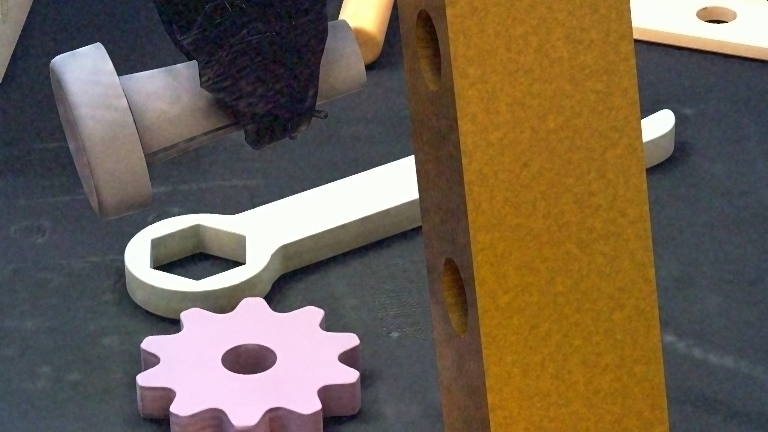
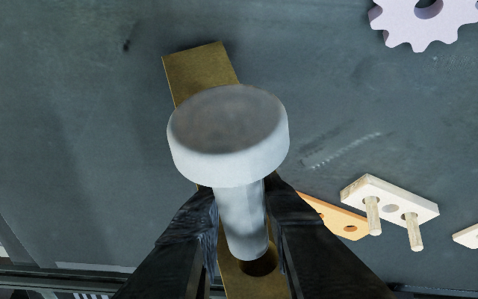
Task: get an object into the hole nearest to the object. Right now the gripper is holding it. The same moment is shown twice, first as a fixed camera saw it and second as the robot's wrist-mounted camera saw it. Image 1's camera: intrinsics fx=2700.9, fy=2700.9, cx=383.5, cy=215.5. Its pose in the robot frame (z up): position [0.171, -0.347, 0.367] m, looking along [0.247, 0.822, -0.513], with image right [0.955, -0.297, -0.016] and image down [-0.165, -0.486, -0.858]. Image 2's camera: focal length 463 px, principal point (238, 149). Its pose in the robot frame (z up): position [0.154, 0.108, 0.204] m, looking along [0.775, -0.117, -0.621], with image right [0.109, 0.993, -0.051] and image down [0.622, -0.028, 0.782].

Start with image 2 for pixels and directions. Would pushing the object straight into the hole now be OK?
No. Swing the object's back end 9° towards the camera, pivoting on its leading end. Shift the object 2.2 mm right and 2.3 mm away from the camera. Then guide it straight in.
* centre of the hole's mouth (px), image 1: (428, 49)
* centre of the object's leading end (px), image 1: (354, 53)
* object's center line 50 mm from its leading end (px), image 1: (103, 131)
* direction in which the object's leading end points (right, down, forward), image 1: [0.93, -0.30, 0.19]
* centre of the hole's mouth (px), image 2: (257, 256)
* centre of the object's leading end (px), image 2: (248, 243)
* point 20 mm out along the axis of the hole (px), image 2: (253, 230)
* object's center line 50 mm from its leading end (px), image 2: (228, 133)
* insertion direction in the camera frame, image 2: [0.11, 0.62, 0.78]
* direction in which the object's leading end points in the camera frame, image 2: [0.12, 0.73, 0.67]
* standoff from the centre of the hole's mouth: 15.4 mm
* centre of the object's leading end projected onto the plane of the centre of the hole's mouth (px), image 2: (252, 263)
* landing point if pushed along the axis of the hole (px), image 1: (431, 41)
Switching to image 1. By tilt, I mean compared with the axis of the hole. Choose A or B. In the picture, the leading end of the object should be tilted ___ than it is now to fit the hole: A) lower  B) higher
A
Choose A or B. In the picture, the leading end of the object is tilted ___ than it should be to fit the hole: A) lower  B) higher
B
